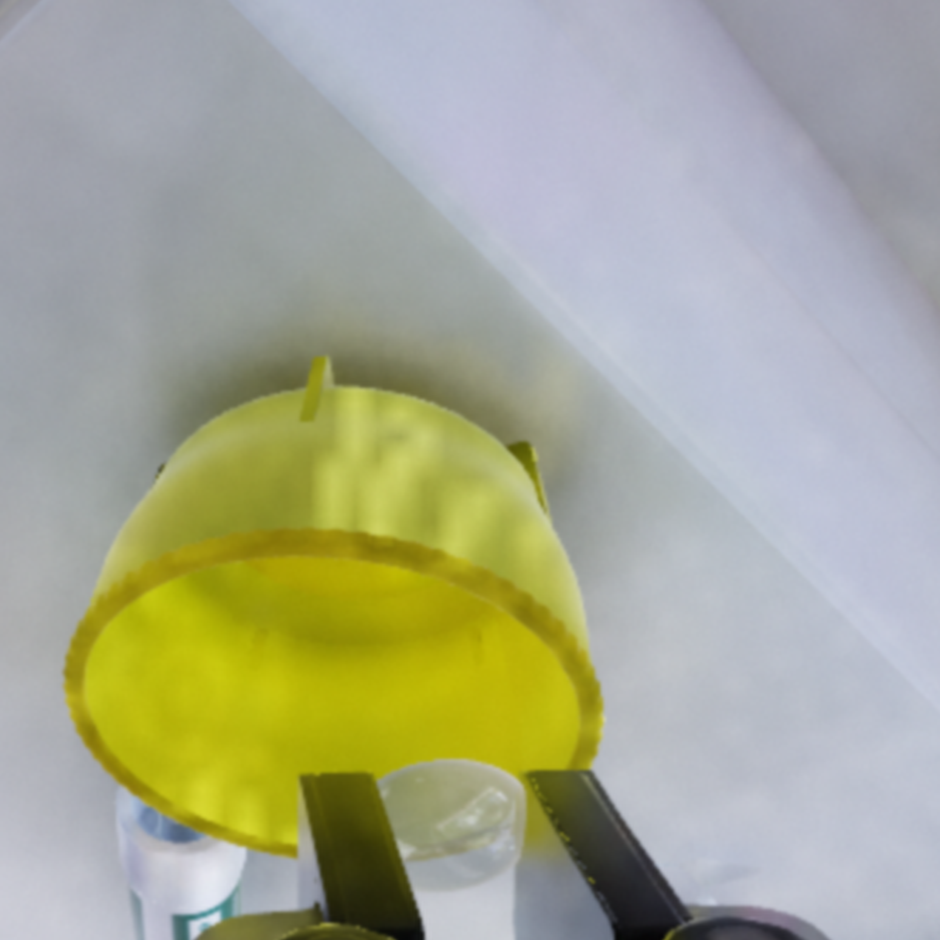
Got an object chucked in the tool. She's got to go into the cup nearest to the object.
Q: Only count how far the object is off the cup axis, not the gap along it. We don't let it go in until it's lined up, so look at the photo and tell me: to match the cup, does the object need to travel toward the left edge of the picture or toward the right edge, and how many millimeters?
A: Toward the left edge, 13 mm

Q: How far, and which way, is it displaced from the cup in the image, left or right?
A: 13 mm right

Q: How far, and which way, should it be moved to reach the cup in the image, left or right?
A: 13 mm left

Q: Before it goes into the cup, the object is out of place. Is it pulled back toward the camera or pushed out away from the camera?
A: Pulled back

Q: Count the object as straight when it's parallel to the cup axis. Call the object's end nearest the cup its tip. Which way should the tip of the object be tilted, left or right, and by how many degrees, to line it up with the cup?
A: Right, 10 degrees

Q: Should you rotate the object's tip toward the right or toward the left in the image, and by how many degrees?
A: Toward the right, 10°

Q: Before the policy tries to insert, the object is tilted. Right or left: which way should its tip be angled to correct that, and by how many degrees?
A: Right, 10 degrees
